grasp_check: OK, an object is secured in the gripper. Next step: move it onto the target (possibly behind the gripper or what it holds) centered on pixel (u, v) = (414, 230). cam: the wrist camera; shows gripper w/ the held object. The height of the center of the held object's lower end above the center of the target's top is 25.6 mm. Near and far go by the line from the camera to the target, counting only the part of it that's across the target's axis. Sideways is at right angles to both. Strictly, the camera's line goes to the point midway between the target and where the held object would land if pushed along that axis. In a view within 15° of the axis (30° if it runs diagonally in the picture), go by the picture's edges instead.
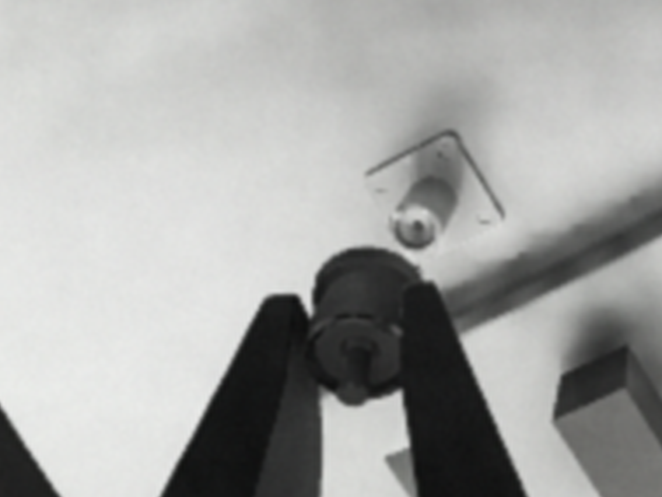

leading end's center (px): (370, 291)
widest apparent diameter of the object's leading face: 114 px
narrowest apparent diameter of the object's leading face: 91 px
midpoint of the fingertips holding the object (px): (355, 309)
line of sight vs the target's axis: 22 degrees
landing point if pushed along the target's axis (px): (409, 228)

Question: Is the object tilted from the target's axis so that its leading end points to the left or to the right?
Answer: left

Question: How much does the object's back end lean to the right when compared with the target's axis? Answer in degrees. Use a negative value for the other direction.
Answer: 12

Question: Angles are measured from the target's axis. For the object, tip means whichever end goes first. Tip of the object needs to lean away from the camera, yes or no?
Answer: Yes
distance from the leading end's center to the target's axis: 1 mm
